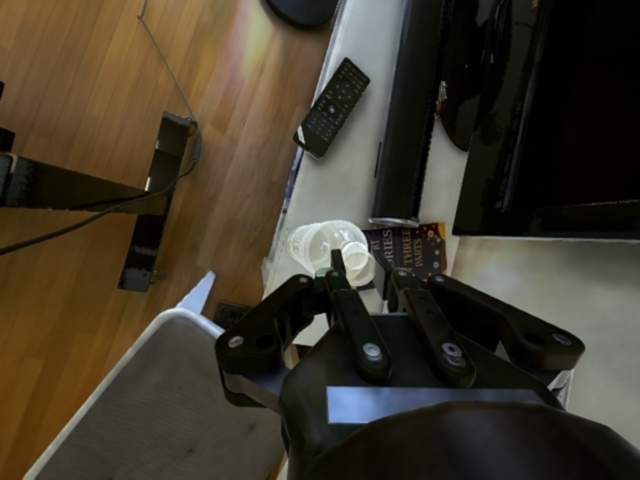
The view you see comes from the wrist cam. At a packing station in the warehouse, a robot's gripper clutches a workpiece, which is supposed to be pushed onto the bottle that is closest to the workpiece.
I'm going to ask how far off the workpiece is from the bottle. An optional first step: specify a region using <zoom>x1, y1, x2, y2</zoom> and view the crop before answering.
<zoom>300, 210, 400, 310</zoom>
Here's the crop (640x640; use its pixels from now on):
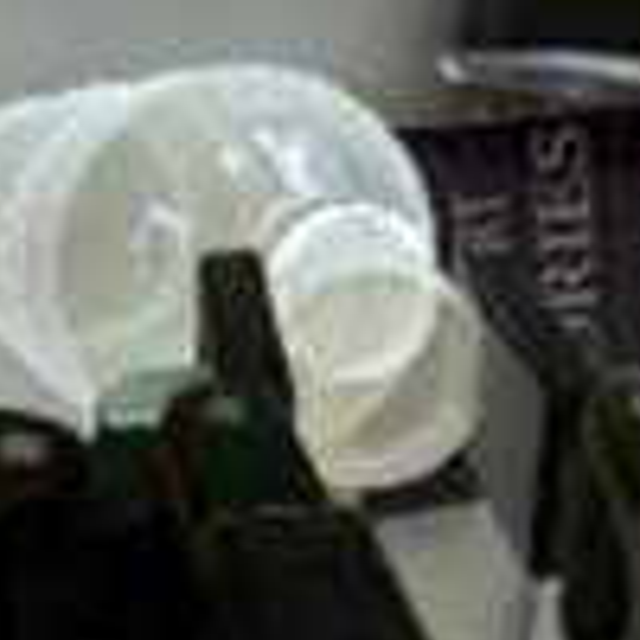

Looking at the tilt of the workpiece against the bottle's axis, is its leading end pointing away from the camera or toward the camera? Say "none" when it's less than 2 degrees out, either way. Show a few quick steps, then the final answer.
Leading end at [354, 349]
10 mm back along its center line: [370, 375]
If it were straight, that would be at [393, 362]
The difference has a component of 16.6 px toward the camera
At about 7.91 px/mm, that's 16.6 / 7.91 = 2.1 mm
Its rear end leans asin(2.1 / 10) = 12° that way, so its leading end points away from the camera
=> Away

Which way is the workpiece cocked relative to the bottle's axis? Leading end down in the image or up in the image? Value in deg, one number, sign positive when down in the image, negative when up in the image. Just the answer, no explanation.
-12

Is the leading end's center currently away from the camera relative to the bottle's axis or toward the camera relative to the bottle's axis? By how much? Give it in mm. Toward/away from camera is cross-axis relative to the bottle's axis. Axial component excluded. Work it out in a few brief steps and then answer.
Leading end at [354, 349], bottle at [364, 294]
Gap along the axis ≈ 7.9 mm
Pushed straight on, it lands at [326, 340]
Its miss has a component of 23.9 px toward the camera
Scale that way ≈ 7.18 px/mm
Offset = 23.9 / 7.18 = 3.3 mm
=> 3.3 mm toward

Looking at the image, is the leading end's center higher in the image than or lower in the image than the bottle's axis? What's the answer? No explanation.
Lower

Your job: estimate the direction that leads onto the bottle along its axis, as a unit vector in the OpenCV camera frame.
[-0.28, -0.04, 0.96]

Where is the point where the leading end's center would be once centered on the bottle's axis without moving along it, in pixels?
[393, 301]
